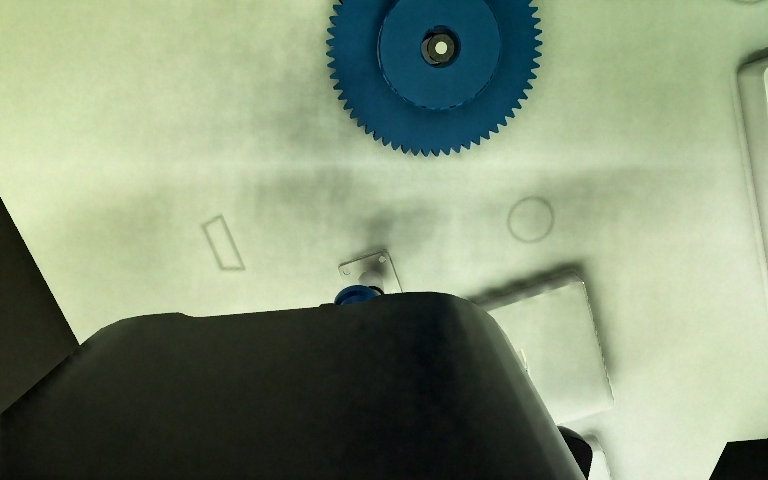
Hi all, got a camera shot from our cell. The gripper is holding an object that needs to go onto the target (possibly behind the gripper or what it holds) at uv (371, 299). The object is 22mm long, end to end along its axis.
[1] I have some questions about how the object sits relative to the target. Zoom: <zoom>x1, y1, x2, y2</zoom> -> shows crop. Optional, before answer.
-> <zoom>300, 250, 400, 350</zoom>
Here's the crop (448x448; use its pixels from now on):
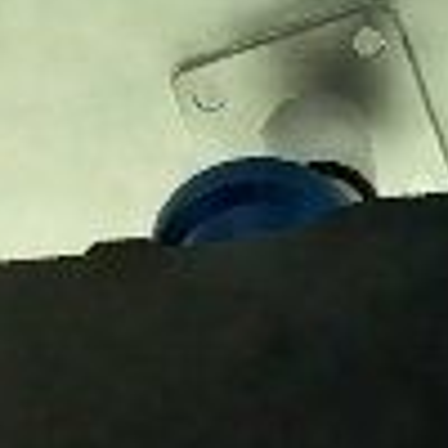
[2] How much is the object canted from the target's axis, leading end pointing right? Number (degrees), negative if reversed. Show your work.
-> Leading end at [258, 250]
10 mm back along its center line: [256, 326]
If it were straight, that would be at [259, 310]
The difference has a component of 4.0 px left
At about 15.76 px/mm, that's 4.0 / 15.76 = 0.3 mm
Its tail end leans asin(0.3 / 10) = 2° that way, so its leading end points right
Final answer: 2
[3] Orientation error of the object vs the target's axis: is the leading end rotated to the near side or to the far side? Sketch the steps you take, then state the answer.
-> If it were straight, the object would be seen about 22° from end-on
It's seen about 29° from end-on
Its tail end leans 29 - 22 = 7° to the far side, so its leading end points to the near side
Final answer: near side
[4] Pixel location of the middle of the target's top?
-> [322, 220]
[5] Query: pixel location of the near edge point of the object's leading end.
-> [253, 152]
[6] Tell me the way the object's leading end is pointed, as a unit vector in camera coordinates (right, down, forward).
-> [-0.03, -0.38, 0.92]
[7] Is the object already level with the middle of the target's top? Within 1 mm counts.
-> no
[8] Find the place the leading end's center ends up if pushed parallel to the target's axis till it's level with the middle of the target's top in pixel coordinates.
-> [258, 223]
